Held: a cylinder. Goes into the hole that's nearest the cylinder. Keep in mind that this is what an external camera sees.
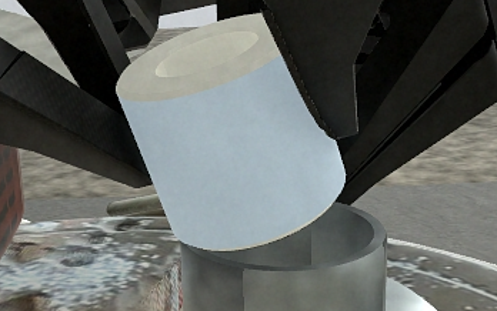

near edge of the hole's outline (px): x=284, y=266
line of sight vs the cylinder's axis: 63.3°
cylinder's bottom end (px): x=259, y=204
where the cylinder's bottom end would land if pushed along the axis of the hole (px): x=259, y=233

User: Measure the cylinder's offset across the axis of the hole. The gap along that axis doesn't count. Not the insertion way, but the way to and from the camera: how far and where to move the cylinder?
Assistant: 2 mm farther from the camera

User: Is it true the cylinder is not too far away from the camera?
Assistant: Yes

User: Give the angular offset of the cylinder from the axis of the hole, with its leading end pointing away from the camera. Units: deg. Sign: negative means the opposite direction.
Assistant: 8.4

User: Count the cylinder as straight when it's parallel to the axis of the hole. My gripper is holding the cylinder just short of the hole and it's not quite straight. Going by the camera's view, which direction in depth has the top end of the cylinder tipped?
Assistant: Toward the camera
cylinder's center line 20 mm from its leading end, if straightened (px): x=257, y=102
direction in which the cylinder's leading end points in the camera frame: [0.33, 0.86, 0.40]
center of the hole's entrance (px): x=282, y=230
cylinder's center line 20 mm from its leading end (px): x=226, y=111

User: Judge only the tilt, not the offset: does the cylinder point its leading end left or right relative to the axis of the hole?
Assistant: right
